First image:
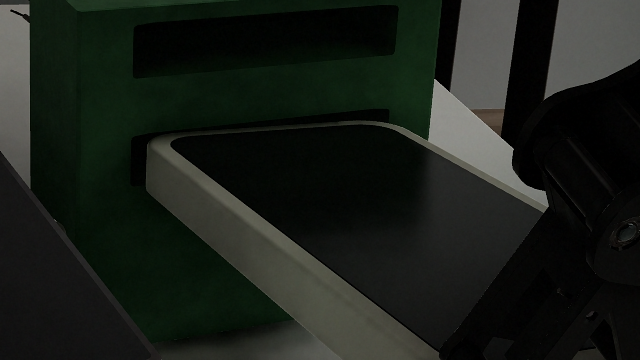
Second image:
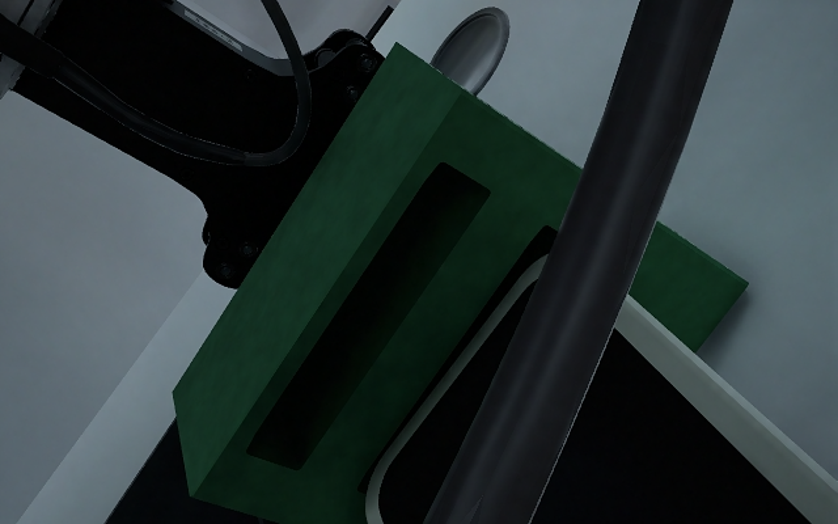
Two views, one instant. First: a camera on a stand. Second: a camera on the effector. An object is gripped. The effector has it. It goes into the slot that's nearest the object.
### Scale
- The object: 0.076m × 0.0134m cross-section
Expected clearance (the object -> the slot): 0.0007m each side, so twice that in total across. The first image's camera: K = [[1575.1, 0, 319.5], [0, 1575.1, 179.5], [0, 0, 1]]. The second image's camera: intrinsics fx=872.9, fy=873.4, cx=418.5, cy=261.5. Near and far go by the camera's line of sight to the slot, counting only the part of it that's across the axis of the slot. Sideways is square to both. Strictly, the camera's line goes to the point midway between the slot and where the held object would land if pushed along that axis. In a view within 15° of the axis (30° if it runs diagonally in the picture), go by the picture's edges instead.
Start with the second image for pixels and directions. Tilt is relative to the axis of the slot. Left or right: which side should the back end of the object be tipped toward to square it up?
Right
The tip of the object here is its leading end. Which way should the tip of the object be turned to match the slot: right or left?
Left
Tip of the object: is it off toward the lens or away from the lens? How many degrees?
Away from the lens, 5°
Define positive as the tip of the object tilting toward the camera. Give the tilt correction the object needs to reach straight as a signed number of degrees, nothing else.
5
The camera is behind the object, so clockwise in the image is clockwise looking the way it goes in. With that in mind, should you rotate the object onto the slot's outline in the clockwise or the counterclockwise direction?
Rotate it in the counterclockwise direction.
